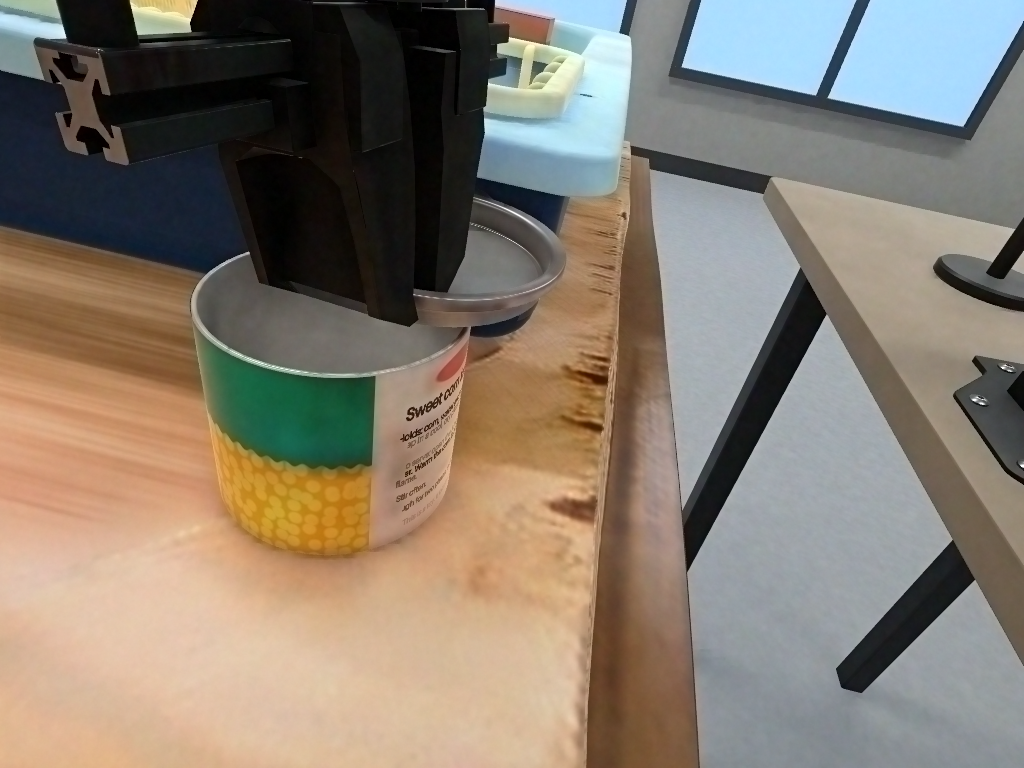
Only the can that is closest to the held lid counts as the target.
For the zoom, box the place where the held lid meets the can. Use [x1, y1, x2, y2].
[70, 20, 690, 640]
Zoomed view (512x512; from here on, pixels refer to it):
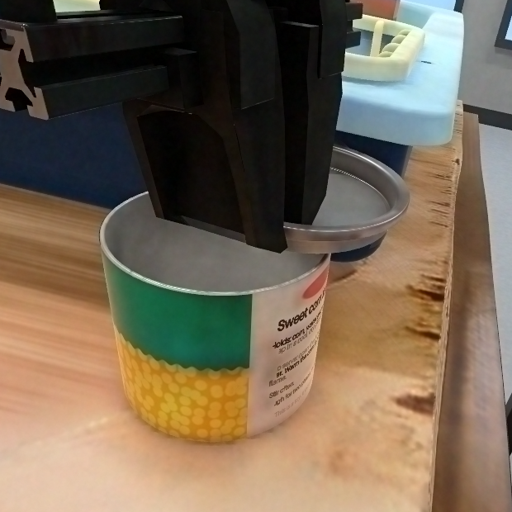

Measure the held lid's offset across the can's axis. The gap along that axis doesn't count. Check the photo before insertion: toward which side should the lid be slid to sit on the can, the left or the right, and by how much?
The left, 20.9 mm

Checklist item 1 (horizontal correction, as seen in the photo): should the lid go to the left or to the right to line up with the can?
Left

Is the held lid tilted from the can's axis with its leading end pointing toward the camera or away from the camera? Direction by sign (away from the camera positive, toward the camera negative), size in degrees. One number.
+1

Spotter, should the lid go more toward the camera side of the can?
Yes

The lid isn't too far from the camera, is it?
Yes, it is.
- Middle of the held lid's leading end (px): [299, 203]
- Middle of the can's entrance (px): [222, 229]
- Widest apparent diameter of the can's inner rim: 224 px
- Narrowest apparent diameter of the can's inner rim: 107 px
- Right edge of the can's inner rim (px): [328, 237]
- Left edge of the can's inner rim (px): [107, 220]
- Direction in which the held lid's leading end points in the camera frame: [-0.17, 0.79, 0.59]
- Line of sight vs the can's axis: 61°
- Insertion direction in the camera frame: [-0.16, 0.80, 0.58]
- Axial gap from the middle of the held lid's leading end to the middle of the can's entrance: 4.6 mm
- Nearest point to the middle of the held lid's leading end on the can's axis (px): [222, 214]
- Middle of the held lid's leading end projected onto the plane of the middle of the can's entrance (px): [298, 217]
